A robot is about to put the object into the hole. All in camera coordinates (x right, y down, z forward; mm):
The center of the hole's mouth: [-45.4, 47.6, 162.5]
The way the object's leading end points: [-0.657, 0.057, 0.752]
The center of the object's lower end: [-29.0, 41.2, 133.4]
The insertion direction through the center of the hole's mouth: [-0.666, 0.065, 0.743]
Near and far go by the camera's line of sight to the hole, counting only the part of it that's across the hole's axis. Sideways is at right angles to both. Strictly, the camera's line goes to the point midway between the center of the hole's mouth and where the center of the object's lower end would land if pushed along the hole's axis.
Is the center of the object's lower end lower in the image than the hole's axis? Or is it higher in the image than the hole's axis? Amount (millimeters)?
0.6 mm higher
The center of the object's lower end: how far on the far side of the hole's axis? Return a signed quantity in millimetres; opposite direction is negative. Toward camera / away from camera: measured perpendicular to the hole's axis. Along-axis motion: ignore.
-8.3
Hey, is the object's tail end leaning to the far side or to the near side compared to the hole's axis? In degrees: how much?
0 degrees
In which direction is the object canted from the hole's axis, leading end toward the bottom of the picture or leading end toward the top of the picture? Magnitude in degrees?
1 degree up
